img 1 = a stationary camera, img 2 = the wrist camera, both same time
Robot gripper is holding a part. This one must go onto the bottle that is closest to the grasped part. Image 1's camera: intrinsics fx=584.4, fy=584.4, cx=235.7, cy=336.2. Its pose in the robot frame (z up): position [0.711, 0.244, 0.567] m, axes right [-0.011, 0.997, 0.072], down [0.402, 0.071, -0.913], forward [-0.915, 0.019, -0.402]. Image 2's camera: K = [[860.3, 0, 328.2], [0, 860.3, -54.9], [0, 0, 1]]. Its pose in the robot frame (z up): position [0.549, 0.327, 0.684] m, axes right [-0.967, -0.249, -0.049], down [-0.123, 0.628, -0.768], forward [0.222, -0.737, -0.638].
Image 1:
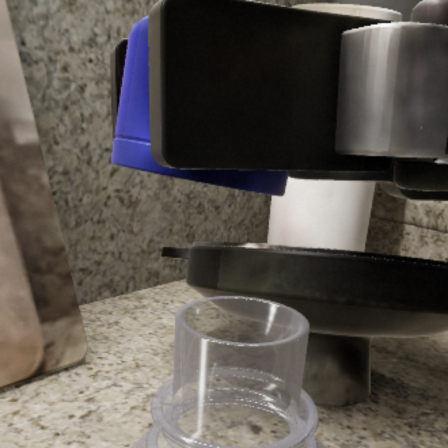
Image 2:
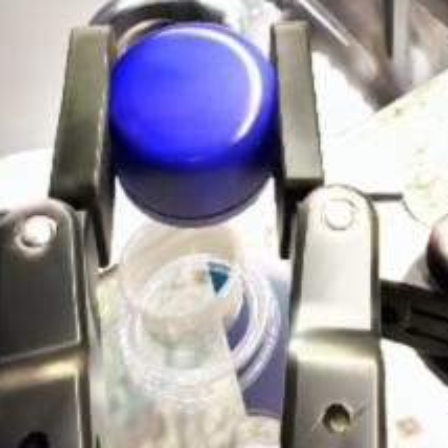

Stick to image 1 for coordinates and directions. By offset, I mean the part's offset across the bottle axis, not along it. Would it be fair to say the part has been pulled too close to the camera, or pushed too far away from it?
pushed
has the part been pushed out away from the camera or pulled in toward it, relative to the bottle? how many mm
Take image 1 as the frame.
pushed out away from the camera, 4 mm
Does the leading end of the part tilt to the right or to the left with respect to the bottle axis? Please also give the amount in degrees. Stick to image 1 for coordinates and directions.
Left, 7 degrees
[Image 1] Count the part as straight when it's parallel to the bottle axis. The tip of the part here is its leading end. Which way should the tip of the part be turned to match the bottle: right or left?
Right
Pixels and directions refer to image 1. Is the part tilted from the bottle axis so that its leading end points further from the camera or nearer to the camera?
Nearer
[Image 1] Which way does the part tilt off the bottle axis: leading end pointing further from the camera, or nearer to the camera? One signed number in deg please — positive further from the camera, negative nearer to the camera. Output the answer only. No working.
-8
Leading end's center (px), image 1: [198, 180]
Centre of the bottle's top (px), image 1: [242, 319]
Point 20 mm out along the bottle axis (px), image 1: [251, 213]
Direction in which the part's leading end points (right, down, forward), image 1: [-0.18, 0.95, 0.26]
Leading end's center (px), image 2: [197, 151]
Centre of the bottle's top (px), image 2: [180, 261]
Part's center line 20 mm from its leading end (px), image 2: [191, 95]
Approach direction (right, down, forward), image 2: [0.05, 0.77, 0.64]
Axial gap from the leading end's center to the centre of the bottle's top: 24 mm
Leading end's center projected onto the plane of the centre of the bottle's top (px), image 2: [214, 223]
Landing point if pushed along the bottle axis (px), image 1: [192, 308]
